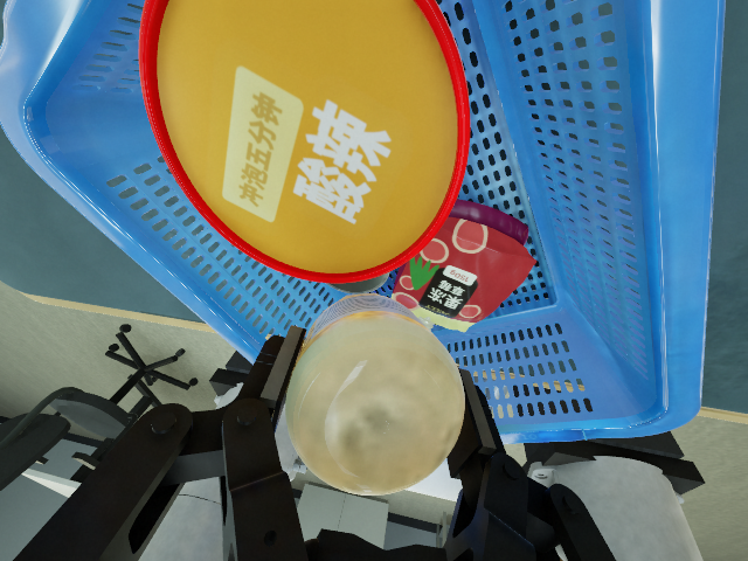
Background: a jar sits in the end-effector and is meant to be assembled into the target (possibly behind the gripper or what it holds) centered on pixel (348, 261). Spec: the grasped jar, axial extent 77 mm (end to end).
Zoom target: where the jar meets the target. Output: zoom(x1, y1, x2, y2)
zoom(200, 130, 600, 530)
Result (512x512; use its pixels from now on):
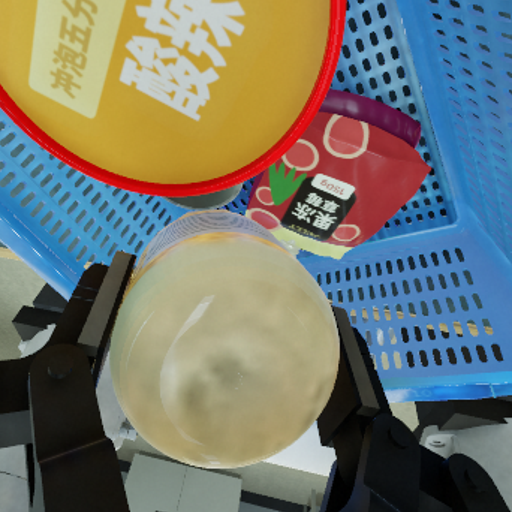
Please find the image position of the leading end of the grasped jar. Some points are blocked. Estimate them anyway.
[211, 275]
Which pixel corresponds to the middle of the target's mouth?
[190, 168]
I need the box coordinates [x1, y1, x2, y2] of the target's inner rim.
[142, 122, 240, 207]
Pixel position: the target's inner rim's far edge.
[179, 204]
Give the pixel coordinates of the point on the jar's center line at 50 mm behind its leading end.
[222, 329]
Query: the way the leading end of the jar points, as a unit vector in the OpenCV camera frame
[-0.10, -0.13, 0.99]
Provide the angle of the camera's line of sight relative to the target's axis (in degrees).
38 degrees
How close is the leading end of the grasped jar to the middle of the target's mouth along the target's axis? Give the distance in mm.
79.7 mm
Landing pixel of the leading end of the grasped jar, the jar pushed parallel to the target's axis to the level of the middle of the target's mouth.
[239, 176]
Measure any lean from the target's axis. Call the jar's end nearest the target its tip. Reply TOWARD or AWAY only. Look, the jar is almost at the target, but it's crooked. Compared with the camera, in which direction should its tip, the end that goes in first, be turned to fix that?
TOWARD
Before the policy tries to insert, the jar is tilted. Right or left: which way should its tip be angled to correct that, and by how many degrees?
Right, 6 degrees
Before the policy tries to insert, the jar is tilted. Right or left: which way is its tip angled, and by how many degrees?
Left, 6 degrees
